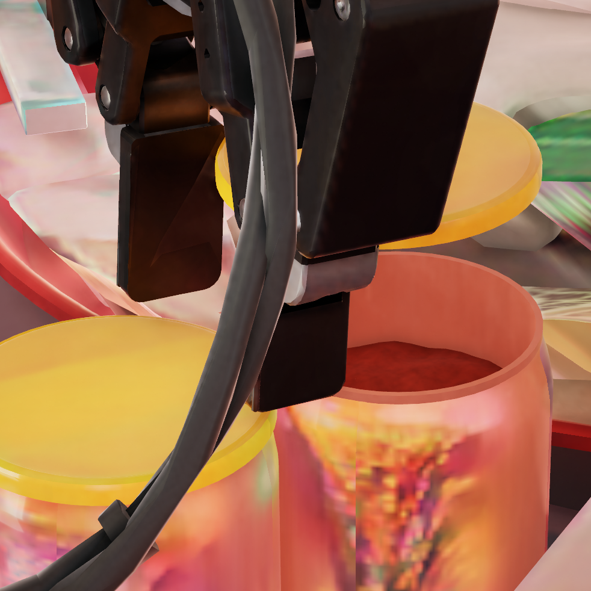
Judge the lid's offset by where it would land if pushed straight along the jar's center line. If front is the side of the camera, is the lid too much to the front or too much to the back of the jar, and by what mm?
Too much to the front, 2.8 mm.

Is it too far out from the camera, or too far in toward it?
Too far in toward the camera, 2.8 mm.

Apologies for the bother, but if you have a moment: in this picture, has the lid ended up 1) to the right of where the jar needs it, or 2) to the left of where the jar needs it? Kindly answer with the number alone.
2

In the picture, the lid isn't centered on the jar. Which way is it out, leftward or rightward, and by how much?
Leftward, 4.0 mm
